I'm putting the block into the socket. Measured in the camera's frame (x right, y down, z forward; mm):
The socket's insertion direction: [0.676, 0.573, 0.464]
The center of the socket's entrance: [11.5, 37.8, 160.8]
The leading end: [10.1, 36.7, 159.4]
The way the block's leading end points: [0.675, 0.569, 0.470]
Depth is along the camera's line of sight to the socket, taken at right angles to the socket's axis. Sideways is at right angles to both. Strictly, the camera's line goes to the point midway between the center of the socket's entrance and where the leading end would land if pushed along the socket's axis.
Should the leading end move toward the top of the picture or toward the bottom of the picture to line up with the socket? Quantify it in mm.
0.1 mm up
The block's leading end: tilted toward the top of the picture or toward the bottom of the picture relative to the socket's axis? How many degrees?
0 degrees
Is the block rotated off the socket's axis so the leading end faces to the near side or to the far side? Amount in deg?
0 degrees
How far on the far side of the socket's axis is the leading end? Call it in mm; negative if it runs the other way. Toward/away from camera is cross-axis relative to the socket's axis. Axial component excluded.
-0.4
